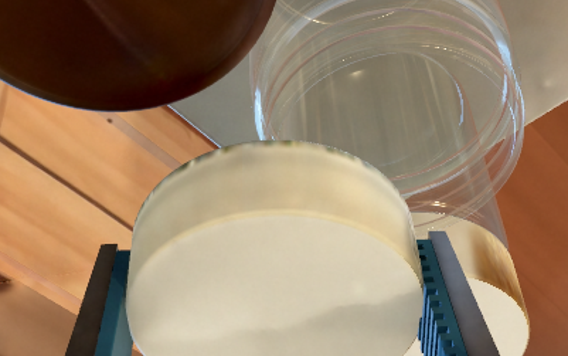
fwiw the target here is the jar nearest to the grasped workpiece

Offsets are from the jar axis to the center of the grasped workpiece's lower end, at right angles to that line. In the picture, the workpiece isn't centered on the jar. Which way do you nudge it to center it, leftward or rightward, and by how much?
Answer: Rightward, 28 mm
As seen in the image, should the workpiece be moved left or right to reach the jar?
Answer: Right
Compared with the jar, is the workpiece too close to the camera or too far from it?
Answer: Too far
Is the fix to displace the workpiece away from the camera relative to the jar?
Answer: No
